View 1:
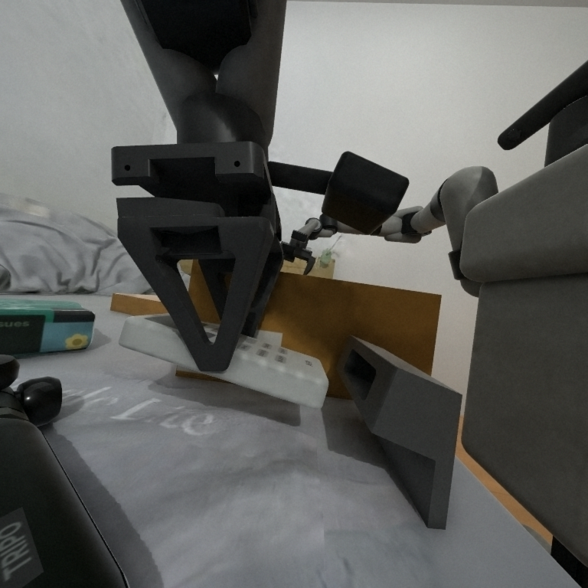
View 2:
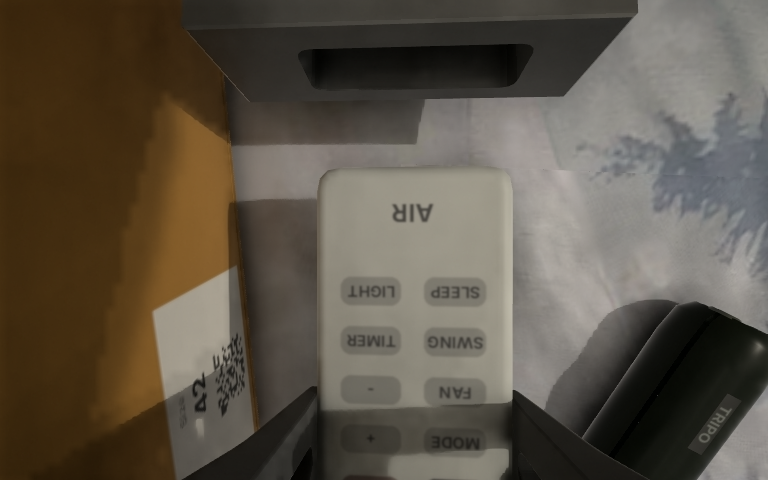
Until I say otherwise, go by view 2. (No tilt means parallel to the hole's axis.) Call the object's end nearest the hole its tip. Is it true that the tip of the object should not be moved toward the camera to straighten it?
Yes
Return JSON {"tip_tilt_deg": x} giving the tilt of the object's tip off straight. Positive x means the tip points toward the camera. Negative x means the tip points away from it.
{"tip_tilt_deg": 5.4}
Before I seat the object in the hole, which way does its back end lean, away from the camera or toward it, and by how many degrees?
Away from the camera, by 5.4 degrees.
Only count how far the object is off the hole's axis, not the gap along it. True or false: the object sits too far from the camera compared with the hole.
True
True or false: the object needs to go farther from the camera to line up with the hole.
False
